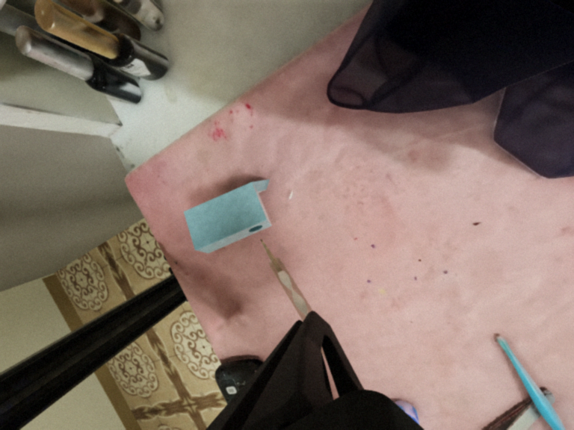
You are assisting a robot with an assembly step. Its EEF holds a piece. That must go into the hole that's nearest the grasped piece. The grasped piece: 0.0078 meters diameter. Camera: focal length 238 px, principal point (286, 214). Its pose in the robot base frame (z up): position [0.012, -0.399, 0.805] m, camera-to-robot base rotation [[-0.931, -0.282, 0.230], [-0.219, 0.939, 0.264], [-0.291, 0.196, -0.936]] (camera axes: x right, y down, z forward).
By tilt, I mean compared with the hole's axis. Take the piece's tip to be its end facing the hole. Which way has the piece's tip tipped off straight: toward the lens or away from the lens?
Away from the lens, by 10°.

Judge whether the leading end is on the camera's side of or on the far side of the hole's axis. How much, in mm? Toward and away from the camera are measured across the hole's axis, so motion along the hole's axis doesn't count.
Hard to tell from this view: probably between 3 mm to the camera's side and 8 mm to the far side. I'd look again from closer, or from another side.

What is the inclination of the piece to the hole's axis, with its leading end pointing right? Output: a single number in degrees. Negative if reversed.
-9

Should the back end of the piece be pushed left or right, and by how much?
Left, 9°

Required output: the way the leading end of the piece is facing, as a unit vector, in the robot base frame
[0.80, -0.48, -0.38]

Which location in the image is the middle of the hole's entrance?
(255, 228)

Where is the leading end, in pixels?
(260, 239)

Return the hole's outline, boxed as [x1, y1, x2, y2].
[248, 225, 262, 231]

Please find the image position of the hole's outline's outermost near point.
(254, 226)

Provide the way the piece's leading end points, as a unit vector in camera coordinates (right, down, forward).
[-0.53, -0.74, 0.41]

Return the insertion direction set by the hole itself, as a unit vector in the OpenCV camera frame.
[-0.38, -0.88, 0.28]

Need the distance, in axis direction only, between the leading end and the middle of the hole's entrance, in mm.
8

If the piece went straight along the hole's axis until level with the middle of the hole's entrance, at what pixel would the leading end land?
(256, 228)

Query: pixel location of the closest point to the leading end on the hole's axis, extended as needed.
(260, 239)
